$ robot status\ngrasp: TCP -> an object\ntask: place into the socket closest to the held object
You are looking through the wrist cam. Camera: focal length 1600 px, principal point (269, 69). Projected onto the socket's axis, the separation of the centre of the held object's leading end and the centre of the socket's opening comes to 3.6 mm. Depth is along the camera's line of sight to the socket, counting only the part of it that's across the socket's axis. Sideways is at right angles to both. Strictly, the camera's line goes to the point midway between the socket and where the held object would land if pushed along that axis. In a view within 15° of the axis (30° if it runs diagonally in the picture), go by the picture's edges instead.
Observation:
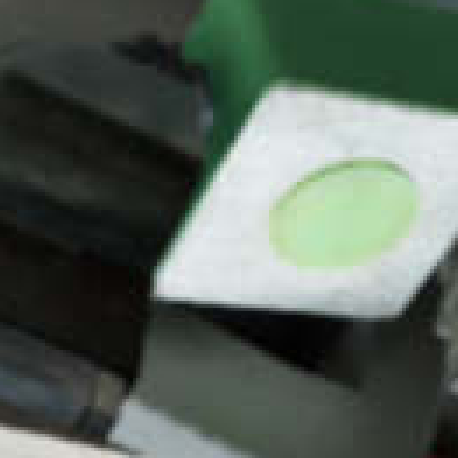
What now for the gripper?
Roll the object 30° clockwise, as seen from its tail end. Then guide it straight in.

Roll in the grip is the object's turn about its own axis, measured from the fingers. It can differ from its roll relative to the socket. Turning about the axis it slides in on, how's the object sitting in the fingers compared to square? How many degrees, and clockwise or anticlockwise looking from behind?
23 degrees anticlockwise

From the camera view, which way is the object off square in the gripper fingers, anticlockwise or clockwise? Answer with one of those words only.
anticlockwise

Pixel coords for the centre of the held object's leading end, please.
(253, 247)

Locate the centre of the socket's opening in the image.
(241, 263)

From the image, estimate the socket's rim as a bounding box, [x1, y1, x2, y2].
[76, 139, 388, 399]

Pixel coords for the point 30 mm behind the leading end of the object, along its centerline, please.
(357, 86)

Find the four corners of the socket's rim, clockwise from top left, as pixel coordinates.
(134, 139), (388, 271), (357, 399), (76, 255)

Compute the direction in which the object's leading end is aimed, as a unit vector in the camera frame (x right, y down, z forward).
[-0.43, 0.72, 0.55]

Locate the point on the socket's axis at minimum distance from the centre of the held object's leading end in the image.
(252, 246)

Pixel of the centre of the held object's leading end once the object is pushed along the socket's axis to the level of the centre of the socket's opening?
(242, 264)
